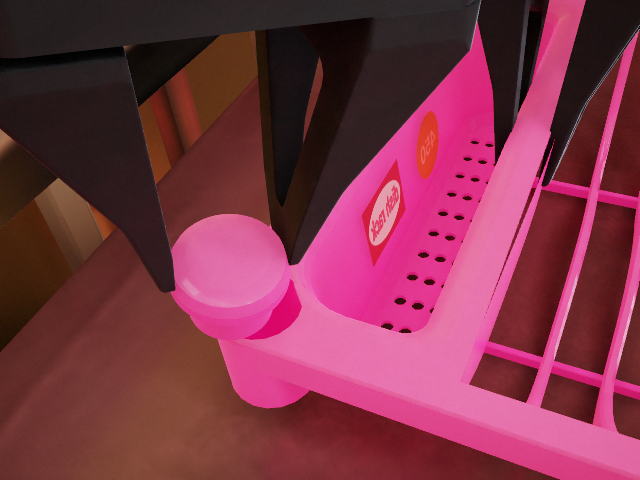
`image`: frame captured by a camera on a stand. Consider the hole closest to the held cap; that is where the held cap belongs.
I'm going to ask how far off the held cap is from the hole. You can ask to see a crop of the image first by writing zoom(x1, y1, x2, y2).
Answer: zoom(110, 220, 320, 430)
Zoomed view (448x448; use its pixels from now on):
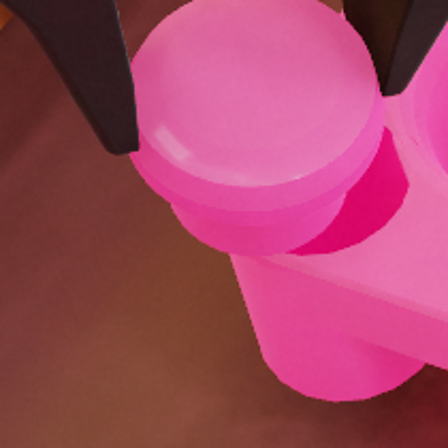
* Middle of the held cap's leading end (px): (258, 176)
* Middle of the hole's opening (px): (320, 180)
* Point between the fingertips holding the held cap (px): (248, 88)
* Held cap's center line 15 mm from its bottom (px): (254, 107)
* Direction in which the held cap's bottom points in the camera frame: [-0.08, 0.60, 0.80]
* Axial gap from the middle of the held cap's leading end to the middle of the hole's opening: 9.0 mm
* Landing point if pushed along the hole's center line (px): (271, 221)
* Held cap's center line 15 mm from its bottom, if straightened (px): (234, 92)
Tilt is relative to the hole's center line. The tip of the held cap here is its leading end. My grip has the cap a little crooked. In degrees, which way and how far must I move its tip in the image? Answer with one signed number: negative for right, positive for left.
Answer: -7°
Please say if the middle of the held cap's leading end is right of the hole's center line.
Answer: No
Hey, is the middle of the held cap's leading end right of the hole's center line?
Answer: No
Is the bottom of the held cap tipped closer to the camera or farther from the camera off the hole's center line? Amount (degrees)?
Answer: 11 degrees farther
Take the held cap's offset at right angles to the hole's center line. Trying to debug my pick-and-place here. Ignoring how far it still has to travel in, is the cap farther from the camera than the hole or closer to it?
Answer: Closer
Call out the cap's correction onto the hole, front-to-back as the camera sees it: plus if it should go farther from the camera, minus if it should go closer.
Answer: +4.4 mm
